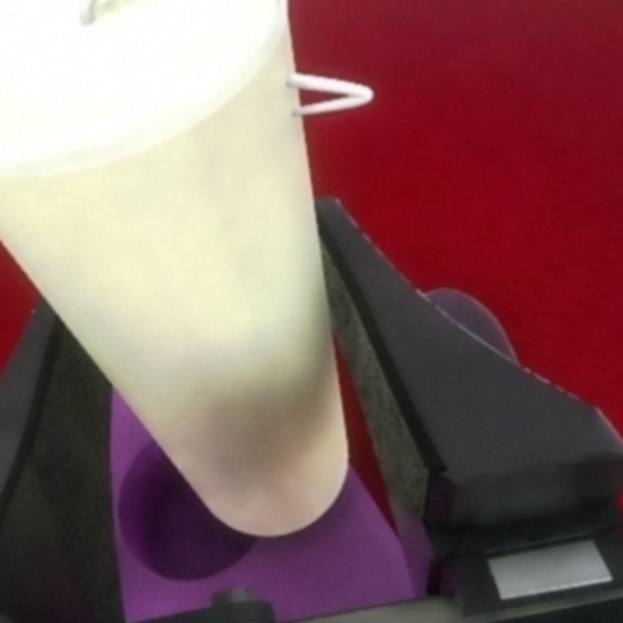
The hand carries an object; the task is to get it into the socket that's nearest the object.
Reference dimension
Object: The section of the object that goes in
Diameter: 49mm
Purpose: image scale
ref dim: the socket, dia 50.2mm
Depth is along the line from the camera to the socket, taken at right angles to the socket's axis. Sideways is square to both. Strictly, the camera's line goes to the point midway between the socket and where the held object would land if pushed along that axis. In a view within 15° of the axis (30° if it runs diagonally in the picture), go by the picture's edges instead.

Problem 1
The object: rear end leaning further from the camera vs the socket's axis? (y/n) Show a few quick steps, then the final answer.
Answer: Leading end at [269, 455]
50 mm back along its center line: [239, 383]
If it were straight, that would be at [235, 373]
The difference has a component of 9.5 px nearer to the camera
At about 3.4 px/mm, that's 9.5 / 3.4 = 2.8 mm
Its rear end leans asin(2.8 / 50) = 3° that way, so its leading end points further from the camera
Final answer: No
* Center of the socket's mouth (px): [193, 494]
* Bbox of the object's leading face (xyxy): [194, 384, 347, 537]
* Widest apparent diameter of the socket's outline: 166 px
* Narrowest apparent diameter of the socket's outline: 146 px
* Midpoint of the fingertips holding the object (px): [200, 257]
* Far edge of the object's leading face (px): [232, 395]
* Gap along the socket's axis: 4.5 mm
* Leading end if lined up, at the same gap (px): [189, 488]
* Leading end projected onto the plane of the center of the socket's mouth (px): [271, 461]
